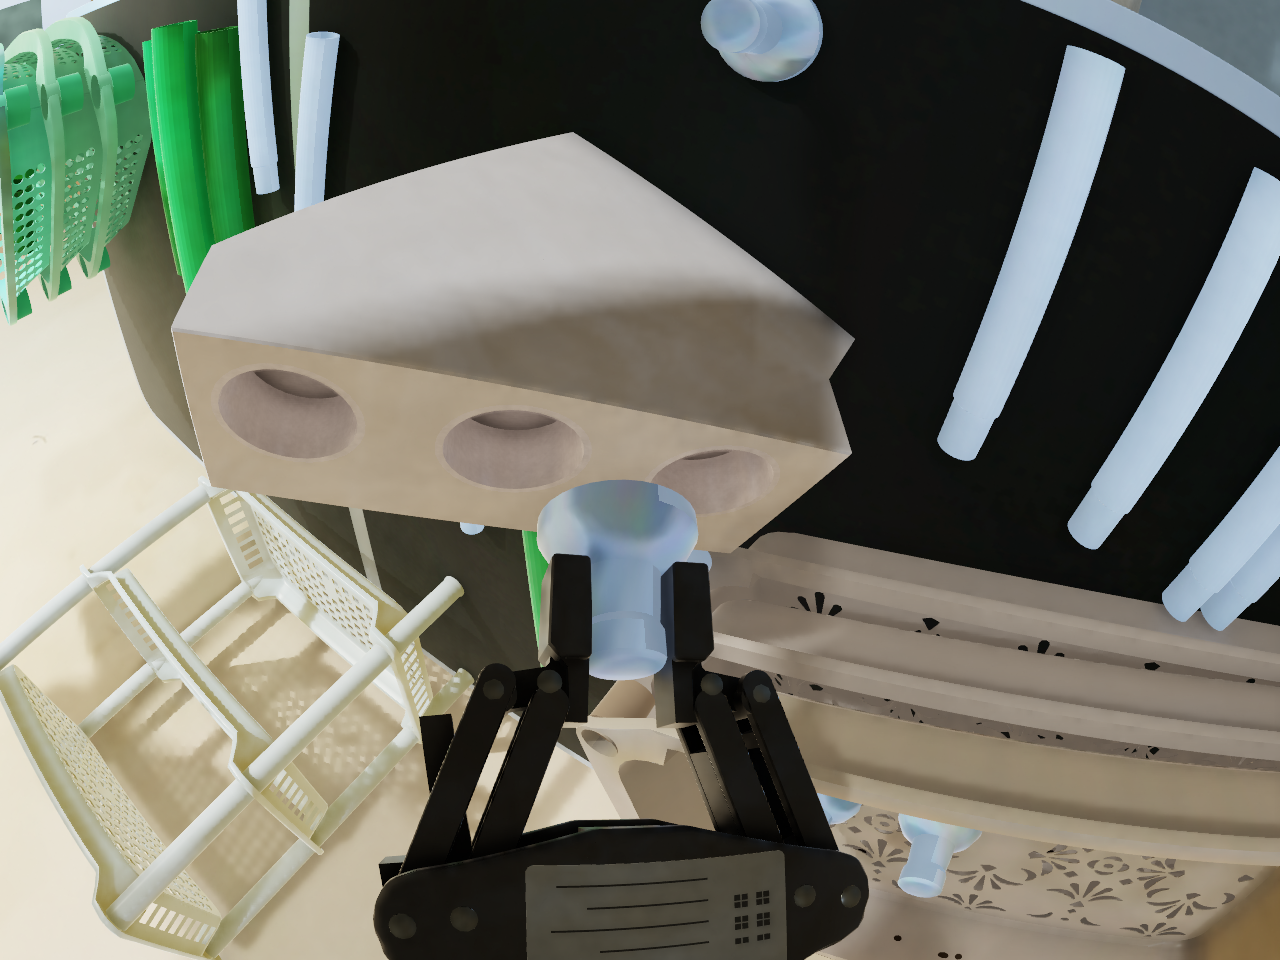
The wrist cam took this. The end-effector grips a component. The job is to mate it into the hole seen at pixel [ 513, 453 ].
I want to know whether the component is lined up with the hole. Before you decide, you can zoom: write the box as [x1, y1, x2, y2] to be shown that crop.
[250, 240, 800, 790]
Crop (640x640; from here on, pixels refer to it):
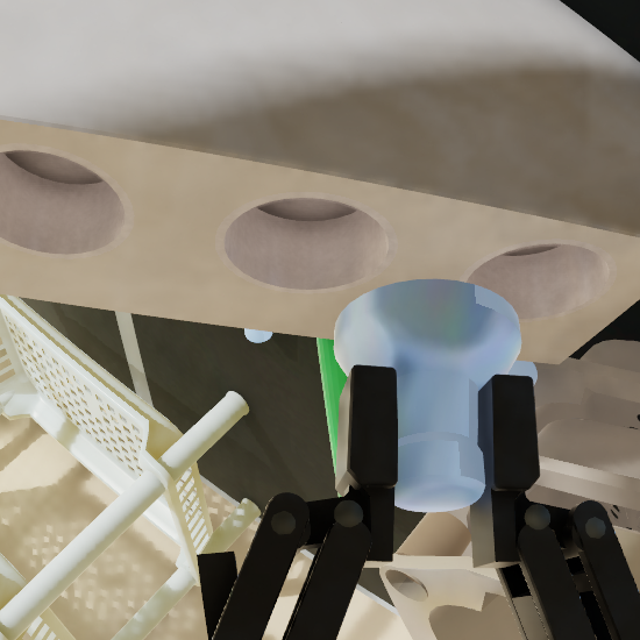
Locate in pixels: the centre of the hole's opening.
(306, 247)
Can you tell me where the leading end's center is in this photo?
(427, 333)
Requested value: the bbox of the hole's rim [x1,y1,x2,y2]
[223, 198, 388, 289]
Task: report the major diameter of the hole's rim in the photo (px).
165
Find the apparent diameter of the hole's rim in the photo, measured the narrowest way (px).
91
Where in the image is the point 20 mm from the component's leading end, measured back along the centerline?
(431, 429)
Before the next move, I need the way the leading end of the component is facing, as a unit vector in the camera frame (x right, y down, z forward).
[-0.06, -0.81, 0.59]
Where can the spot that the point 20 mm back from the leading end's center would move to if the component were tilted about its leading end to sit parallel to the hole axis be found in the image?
(435, 433)
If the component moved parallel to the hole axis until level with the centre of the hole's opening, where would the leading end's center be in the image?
(418, 221)
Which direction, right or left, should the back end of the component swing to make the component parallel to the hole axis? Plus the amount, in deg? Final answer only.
2 degrees right
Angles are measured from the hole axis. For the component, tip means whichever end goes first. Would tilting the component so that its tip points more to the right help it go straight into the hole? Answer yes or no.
no
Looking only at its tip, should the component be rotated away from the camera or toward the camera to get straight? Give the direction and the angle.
Toward the camera, 5°
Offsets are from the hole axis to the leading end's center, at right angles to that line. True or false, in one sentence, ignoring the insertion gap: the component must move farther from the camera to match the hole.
True, it must move farther from the camera.
